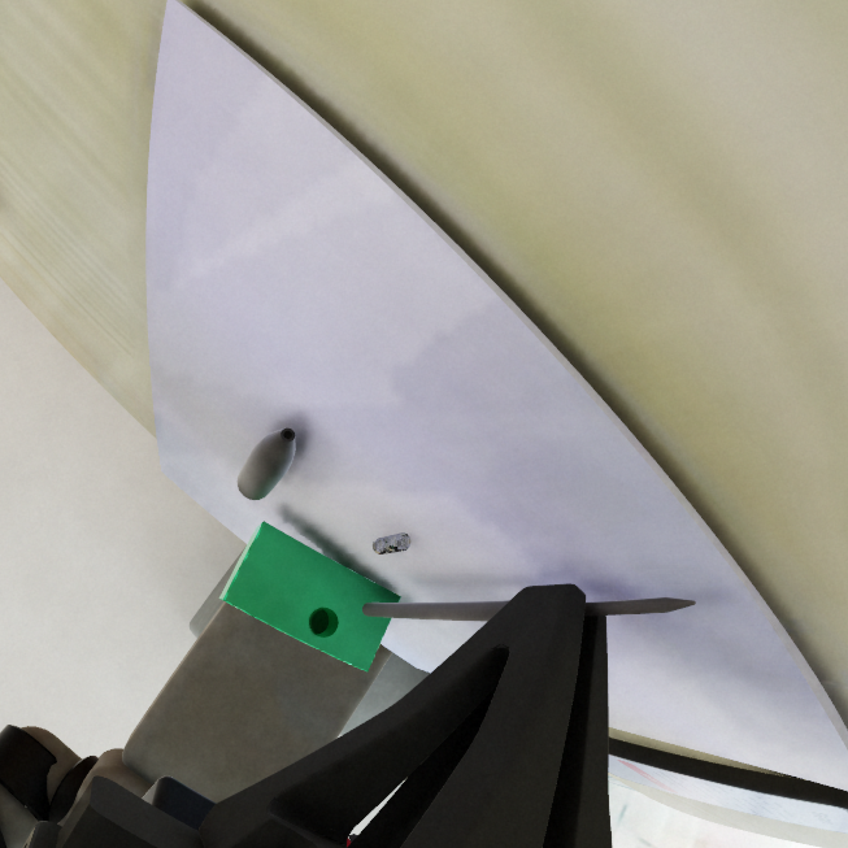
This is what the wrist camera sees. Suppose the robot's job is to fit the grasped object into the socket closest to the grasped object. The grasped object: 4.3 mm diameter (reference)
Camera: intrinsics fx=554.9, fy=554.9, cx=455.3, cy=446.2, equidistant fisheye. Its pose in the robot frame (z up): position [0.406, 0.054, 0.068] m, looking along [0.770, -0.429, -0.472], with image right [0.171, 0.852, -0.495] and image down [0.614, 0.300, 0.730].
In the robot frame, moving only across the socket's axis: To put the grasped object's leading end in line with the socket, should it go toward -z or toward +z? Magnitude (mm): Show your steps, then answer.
Move toward the bottom of the picture ≈ 6.4 mm, along [0.31, 0.33, 0.89]
Move further from the camera ≈ -8.2 mm, along [0.61, 0.65, -0.45]
z: 6.4 × 0.89 + -8.2 × -0.45 = 9.4 mm
Answer: +z, 9.4 mm

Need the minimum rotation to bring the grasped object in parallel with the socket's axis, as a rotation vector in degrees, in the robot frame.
[3, 3, 4]

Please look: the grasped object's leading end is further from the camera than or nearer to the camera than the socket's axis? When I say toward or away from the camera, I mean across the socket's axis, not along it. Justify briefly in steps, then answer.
Leading end at (368, 609), socket at (323, 622)
Gap along the axis ≈ 21.0 mm
Pushed straight in, it lands at (349, 607)
Its miss has a component of 23.3 px further from the camera
Scale that way ≈ 2.85 px/mm
Offset = 23.3 / 2.85 = 8.2 mm
Answer: further

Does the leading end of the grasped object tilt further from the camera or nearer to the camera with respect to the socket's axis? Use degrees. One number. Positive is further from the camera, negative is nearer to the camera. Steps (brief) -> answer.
Leading end at (368, 609)
50 mm back along its center line: (459, 611)
If it were straight, that would be at (440, 614)
The difference has a component of 19.0 px further from the camera
At about 3.95 px/mm, that's 19.0 / 3.95 = 4.8 mm
Its tail end leans asin(4.8 / 50) = 6° that way, so its leading end points nearer to the camera
Answer: -6

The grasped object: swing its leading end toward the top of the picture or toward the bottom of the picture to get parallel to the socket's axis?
up

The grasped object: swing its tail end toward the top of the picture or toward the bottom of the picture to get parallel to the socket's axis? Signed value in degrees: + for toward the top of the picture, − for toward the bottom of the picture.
-2

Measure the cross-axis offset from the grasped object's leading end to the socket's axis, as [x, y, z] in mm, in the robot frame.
[-3.0, -3.2, 9.4]

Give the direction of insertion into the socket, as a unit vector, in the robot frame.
[0.73, -0.69, 0.00]

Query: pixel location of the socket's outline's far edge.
(338, 624)

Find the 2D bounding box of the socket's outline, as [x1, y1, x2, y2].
[309, 607, 338, 637]

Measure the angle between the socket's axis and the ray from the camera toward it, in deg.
14°

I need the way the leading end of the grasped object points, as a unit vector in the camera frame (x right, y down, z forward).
[-0.55, 0.24, 0.80]

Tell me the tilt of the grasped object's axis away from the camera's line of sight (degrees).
24°

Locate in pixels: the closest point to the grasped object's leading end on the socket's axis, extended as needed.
(340, 626)
